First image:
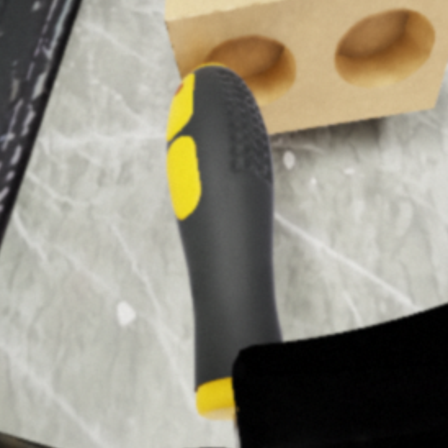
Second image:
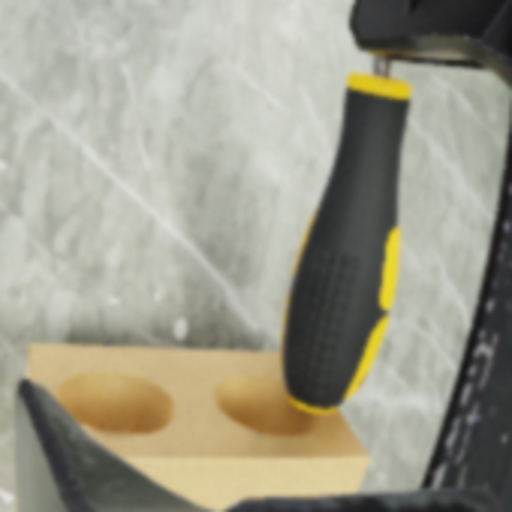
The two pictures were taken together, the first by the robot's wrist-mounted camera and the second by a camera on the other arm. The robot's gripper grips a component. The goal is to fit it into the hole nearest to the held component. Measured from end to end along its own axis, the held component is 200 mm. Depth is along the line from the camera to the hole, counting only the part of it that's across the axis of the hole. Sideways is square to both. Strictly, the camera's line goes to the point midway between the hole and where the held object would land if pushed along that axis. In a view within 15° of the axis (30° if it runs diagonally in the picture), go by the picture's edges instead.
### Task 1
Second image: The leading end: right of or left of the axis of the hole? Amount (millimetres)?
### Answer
right, 13.7 mm

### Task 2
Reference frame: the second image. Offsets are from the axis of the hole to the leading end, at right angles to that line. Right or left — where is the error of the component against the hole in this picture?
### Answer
Right

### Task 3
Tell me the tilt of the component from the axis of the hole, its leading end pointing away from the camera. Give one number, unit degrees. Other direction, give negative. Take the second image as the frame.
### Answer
-1

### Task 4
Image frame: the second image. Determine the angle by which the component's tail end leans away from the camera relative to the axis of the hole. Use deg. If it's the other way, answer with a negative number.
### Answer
1

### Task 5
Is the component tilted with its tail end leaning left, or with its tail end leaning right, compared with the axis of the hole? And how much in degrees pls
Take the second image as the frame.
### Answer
left, 1°
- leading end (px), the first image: [210, 80]
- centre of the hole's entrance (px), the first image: [248, 74]
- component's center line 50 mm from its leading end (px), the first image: [222, 191]
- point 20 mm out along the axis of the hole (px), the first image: [255, 109]
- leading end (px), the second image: [312, 401]
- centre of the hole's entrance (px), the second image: [268, 404]
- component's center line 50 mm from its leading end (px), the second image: [350, 253]
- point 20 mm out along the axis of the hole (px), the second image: [283, 349]
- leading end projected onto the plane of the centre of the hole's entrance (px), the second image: [310, 409]
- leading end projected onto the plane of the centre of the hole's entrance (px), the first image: [210, 75]
